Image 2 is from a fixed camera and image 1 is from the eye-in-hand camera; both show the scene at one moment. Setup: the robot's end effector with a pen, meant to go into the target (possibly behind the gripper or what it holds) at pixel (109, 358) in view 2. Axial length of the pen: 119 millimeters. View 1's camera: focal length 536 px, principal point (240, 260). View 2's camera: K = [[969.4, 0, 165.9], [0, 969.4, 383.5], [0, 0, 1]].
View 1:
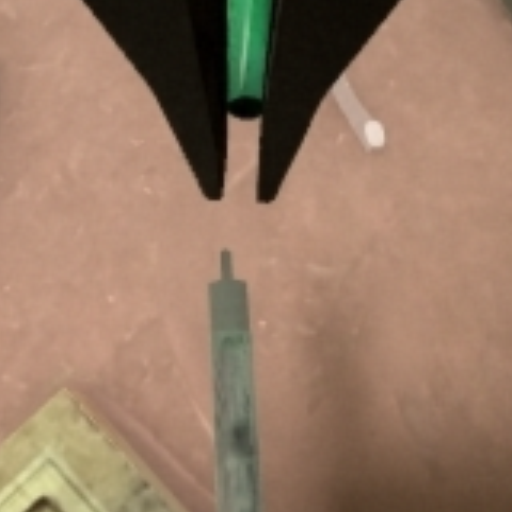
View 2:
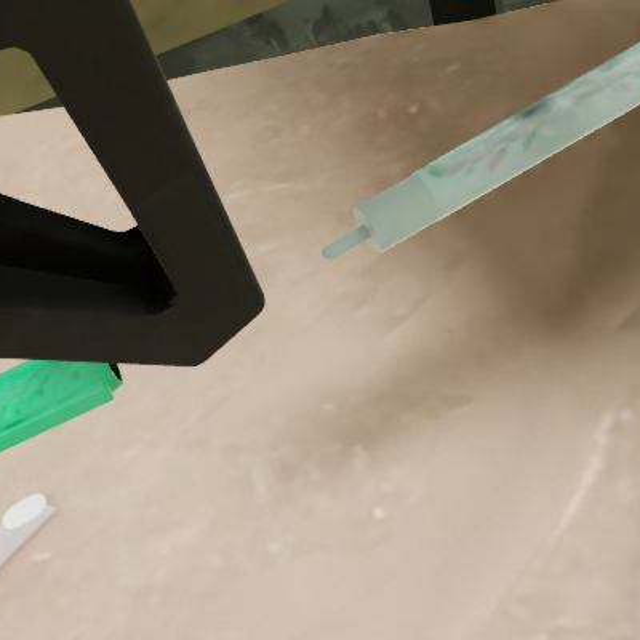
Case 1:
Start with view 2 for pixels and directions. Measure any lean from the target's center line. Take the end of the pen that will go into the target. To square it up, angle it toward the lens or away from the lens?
Away from the lens
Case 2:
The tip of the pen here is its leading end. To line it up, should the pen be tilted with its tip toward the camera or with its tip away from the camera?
Tilt it 5° with its tip away from the camera.
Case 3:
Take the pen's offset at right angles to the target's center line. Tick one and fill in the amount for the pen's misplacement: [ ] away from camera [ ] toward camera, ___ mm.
Toward camera, 2.6 mm
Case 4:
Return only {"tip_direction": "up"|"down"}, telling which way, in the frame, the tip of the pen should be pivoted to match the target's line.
{"tip_direction": "up"}
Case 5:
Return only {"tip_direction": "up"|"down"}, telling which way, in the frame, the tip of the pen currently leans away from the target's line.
{"tip_direction": "down"}
